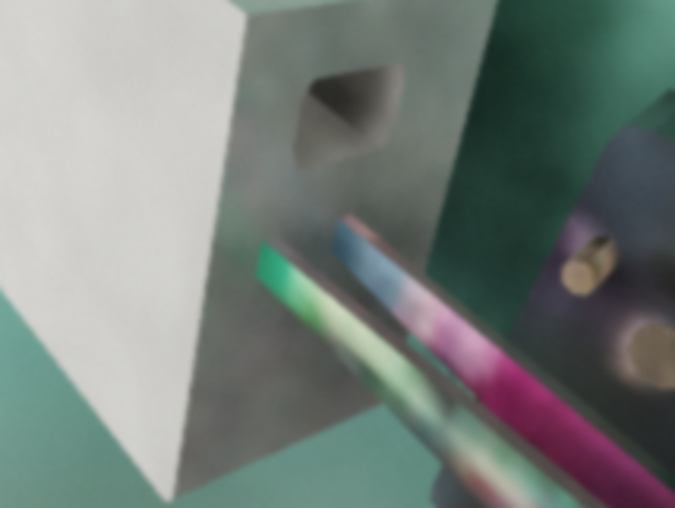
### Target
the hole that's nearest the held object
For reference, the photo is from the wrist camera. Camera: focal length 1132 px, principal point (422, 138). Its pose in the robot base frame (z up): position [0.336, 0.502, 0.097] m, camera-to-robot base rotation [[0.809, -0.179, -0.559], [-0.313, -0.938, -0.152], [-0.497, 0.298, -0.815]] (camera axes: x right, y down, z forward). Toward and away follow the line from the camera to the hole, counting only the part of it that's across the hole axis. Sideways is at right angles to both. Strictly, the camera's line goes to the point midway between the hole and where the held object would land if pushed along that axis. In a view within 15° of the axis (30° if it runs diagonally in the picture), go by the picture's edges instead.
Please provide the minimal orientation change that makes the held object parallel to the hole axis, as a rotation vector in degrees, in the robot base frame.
[0, -1, 0]
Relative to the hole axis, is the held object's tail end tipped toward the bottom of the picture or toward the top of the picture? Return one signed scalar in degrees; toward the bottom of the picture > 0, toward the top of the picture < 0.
0
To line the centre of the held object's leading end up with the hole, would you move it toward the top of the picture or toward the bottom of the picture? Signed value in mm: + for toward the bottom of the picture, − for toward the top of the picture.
-9.3
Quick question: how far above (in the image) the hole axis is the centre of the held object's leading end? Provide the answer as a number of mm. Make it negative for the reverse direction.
-9.3
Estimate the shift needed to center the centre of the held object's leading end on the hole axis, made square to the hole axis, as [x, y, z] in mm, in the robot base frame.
[6.6, 7.5, -2.5]
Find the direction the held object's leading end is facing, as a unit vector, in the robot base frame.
[-0.77, 0.58, -0.28]
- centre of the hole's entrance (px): (349, 116)
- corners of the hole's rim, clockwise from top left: (305, 81), (409, 60), (389, 147), (288, 173)
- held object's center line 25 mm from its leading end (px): (546, 461)
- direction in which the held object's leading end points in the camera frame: [-0.66, -0.49, 0.57]
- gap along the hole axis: 0.9 mm
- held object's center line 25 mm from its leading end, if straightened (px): (543, 462)
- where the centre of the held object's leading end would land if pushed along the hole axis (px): (296, 236)
